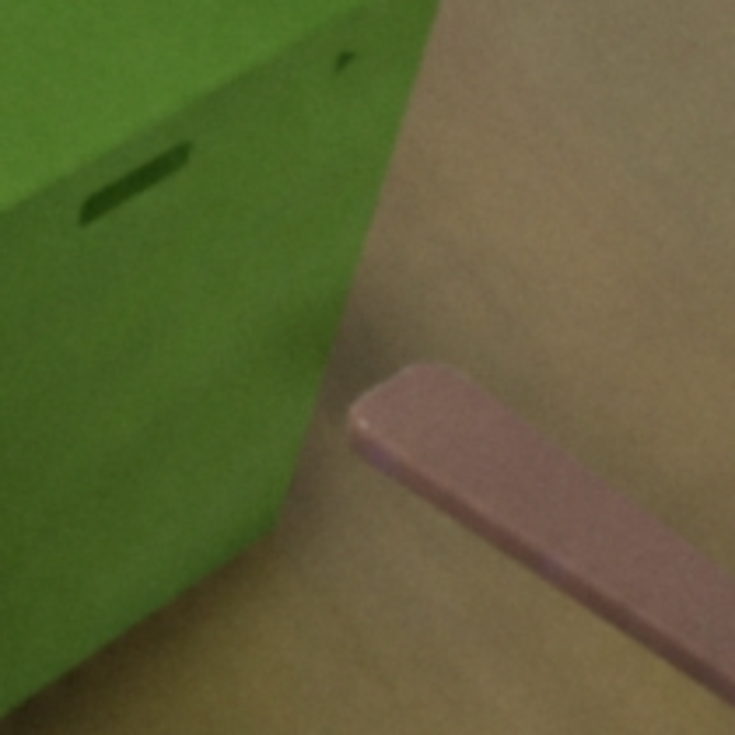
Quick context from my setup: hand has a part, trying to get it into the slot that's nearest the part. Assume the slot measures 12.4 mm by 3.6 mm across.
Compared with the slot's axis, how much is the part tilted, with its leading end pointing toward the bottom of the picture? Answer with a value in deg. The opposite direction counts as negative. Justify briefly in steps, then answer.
Leading end at (380, 392)
30 mm back along its center line: (685, 608)
If it were straight, that would be at (665, 645)
The difference has a component of 41.1 px toward the top of the picture
At about 13.55 px/mm, that's 41.1 / 13.55 = 3.0 mm
Its tail end leans asin(3.0 / 30) = 6° that way, so its leading end points toward the bottom of the picture
=> 6
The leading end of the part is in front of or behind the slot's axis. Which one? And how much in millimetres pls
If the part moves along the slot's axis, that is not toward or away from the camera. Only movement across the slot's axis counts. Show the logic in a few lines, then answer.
Leading end at (380, 392), slot at (135, 182)
Gap along the axis ≈ 28.7 mm
Pushed straight in, it lands at (125, 167)
Its miss has a component of 17.7 px toward the viewer
Scale that way ≈ 5.29 px/mm
Offset = 17.7 / 5.29 = 3.3 mm
=> In front, 3.3 mm
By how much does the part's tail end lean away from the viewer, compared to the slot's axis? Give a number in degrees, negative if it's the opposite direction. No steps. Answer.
-4
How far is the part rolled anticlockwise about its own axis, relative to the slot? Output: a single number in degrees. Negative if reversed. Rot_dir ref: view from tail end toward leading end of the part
-5
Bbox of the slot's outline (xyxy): [78, 139, 191, 226]
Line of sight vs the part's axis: 66°
